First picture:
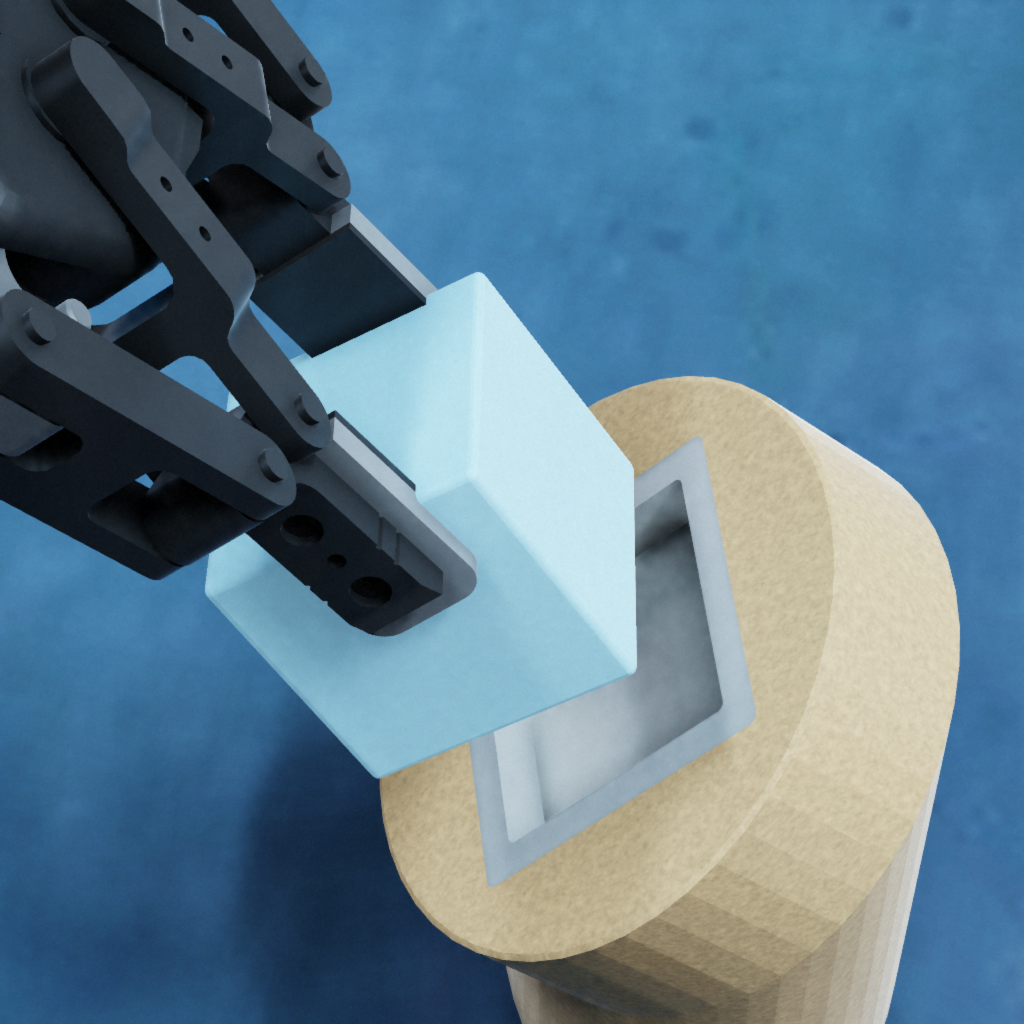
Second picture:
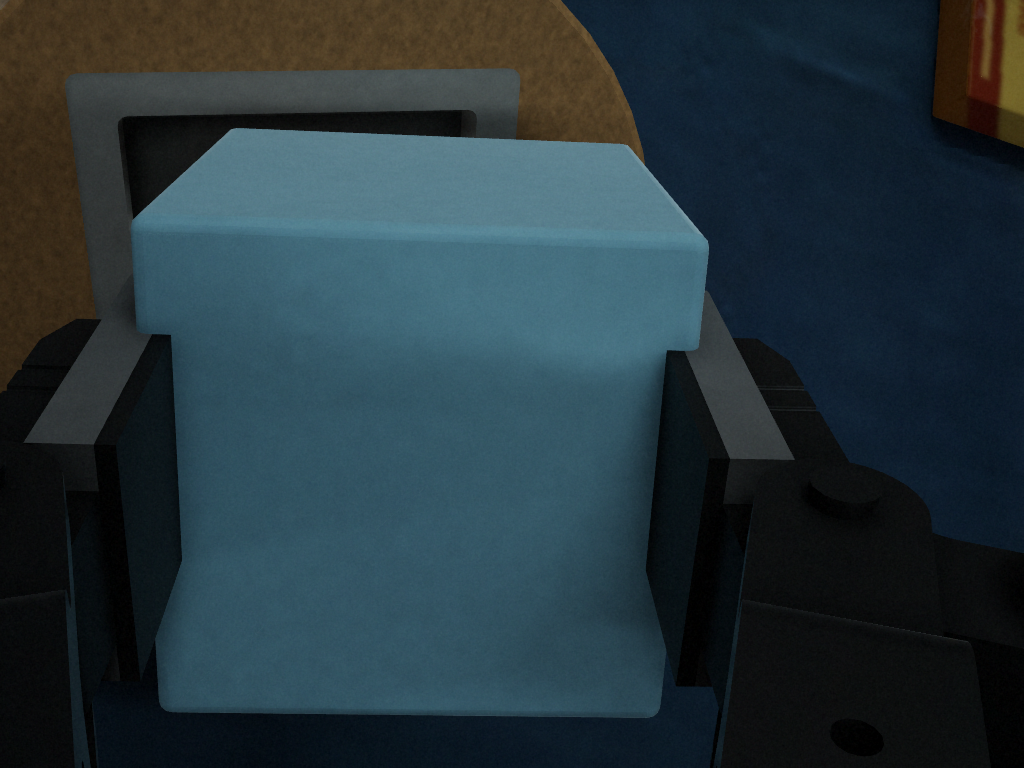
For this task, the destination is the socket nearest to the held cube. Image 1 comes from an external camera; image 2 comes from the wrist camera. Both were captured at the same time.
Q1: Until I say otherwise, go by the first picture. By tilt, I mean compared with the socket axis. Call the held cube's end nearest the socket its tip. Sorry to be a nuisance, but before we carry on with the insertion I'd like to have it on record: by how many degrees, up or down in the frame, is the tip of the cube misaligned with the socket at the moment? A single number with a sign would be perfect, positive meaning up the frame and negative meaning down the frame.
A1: -17°
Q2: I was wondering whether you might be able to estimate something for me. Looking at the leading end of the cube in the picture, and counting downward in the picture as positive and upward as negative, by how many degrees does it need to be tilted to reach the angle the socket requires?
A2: -17°
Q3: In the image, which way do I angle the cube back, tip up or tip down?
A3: Tip up
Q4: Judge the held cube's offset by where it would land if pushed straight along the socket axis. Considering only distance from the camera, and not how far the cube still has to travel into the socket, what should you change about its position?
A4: Move it farther from the camera
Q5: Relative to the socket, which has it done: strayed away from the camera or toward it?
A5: toward
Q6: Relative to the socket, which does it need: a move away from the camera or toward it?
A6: away
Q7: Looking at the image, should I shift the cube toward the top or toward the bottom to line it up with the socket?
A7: Shift it toward the top of the image.
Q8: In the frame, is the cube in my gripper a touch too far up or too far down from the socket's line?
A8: down
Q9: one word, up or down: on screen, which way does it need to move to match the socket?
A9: up
